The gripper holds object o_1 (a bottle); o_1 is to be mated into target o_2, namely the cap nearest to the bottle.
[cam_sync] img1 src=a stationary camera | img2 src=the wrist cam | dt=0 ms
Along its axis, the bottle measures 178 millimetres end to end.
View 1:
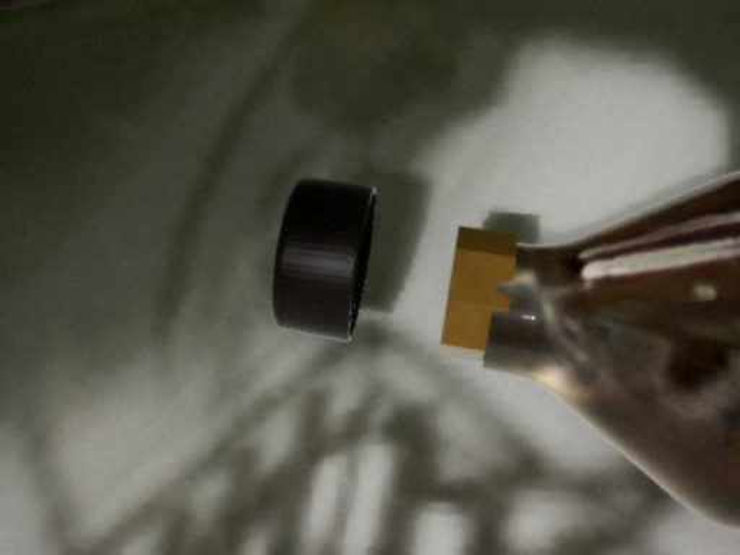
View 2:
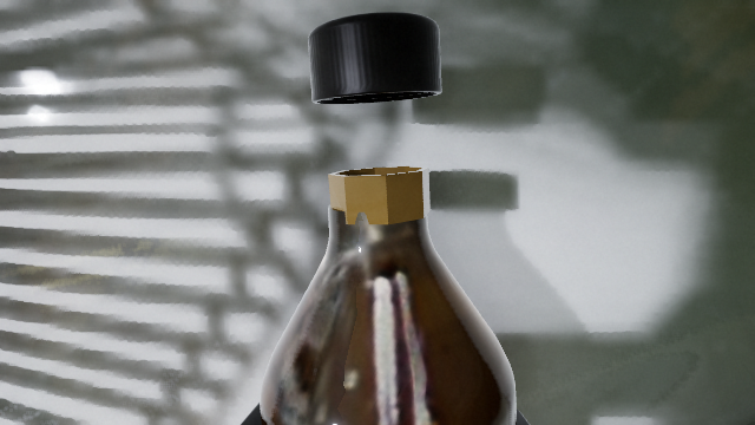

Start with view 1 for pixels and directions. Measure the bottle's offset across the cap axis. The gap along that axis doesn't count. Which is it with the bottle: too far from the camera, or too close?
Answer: Too far from the camera, 3 mm.
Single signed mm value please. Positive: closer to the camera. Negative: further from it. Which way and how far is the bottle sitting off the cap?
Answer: -3
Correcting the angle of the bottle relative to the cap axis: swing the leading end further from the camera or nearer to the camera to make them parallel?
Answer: nearer
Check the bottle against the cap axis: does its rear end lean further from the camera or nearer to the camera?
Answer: nearer
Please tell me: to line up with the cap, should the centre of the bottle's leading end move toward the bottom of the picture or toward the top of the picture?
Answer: up
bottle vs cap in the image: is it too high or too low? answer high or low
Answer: low
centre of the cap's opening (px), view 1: (361, 264)
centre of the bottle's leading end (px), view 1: (447, 290)
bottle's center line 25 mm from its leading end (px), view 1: (574, 309)
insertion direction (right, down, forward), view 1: [-0.98, -0.16, 0.08]
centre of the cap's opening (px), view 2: (376, 97)
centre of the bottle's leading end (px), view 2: (379, 169)
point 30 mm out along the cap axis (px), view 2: (384, 220)
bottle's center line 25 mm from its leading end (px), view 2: (384, 263)
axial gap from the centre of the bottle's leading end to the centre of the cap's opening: 18 mm
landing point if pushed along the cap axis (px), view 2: (374, 98)
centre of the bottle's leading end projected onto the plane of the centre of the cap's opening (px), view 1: (360, 276)
